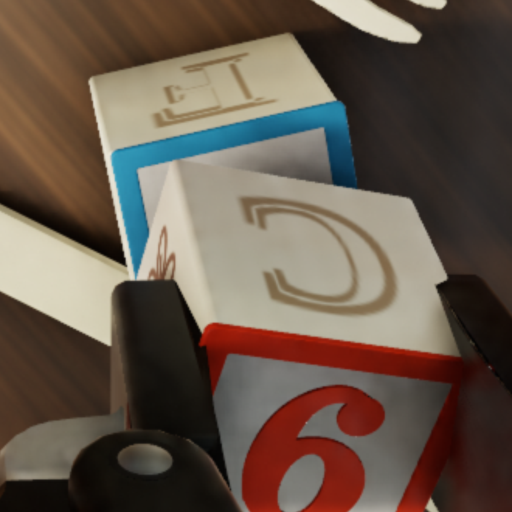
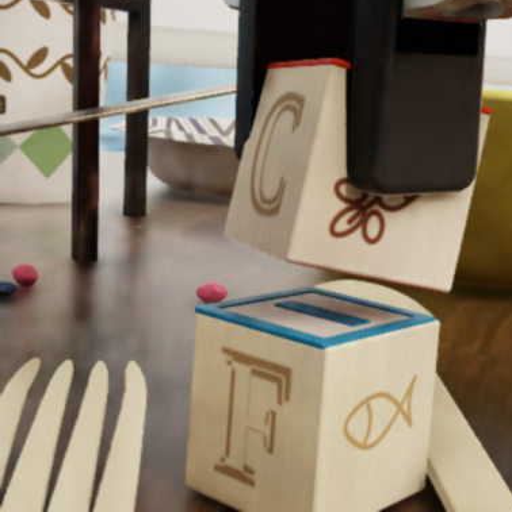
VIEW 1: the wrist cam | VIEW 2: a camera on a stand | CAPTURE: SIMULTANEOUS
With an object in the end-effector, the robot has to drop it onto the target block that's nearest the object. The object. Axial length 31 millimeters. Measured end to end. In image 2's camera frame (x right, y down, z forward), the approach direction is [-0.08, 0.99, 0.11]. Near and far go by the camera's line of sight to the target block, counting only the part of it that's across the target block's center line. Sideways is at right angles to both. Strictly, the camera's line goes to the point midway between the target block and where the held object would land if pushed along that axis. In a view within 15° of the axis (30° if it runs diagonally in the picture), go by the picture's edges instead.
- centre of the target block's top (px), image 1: (244, 234)
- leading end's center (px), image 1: (257, 279)
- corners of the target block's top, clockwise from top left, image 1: (102, 153), (344, 100), (380, 311), (149, 361)
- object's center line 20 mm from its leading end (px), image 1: (285, 391)
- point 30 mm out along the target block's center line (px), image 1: (288, 345)
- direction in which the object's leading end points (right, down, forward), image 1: [-0.02, -0.50, 0.87]
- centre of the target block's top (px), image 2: (319, 311)
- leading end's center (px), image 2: (333, 263)
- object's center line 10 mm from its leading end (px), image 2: (347, 205)
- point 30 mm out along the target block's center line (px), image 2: (331, 129)
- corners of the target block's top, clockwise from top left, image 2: (192, 305), (311, 283), (441, 316), (329, 346)
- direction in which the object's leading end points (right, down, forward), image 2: [-0.23, 0.97, -0.03]
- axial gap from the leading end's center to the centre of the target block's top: 0.0076 m
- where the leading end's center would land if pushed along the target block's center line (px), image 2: (330, 308)
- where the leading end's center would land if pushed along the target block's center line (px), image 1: (247, 253)

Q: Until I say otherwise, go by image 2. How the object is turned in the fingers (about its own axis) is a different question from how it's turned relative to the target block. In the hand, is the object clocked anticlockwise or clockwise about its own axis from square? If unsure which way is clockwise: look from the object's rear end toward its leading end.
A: clockwise

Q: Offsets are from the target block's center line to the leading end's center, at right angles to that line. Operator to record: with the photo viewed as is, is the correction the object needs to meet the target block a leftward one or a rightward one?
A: Leftward

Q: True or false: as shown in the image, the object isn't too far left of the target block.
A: True

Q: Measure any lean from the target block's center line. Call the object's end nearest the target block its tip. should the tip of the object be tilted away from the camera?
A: yes

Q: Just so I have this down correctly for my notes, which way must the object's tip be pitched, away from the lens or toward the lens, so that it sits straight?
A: Away

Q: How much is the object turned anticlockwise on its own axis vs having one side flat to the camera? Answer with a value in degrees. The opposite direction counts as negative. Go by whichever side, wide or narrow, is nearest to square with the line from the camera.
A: 27

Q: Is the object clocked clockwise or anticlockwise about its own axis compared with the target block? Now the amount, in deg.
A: 24° clockwise

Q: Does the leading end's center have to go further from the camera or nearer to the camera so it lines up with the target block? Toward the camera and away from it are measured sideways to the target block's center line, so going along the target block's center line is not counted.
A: nearer

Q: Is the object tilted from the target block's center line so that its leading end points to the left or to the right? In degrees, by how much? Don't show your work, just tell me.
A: 10° left
